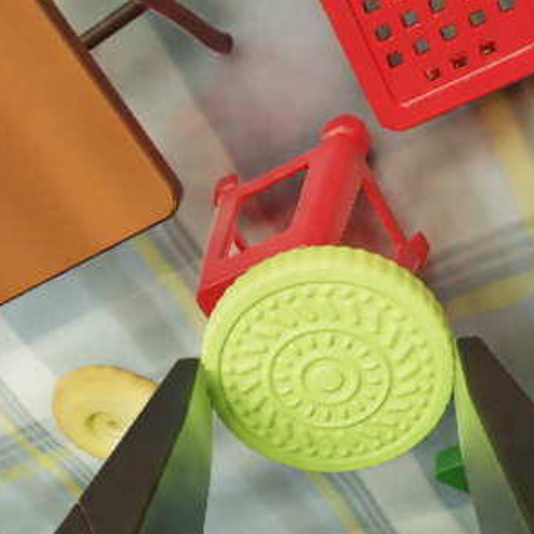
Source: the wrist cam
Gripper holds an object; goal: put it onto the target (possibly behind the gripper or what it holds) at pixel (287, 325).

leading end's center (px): [328, 356]
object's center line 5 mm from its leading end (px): [327, 372]
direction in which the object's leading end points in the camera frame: [0.06, -0.58, 0.82]
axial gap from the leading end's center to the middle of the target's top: 7.5 mm
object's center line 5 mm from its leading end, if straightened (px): [323, 374]
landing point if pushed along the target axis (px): [334, 331]
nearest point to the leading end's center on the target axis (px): [279, 350]
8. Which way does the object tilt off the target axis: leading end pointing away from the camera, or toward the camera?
away
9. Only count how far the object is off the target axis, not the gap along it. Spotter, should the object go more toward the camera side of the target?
No
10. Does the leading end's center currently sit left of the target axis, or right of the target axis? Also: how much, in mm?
8.8 mm right
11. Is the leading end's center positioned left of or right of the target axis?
right
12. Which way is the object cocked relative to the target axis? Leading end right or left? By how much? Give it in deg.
7° left
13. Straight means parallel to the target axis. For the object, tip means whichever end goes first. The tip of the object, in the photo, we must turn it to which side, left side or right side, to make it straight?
right
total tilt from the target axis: 10°
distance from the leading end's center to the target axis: 9.0 mm
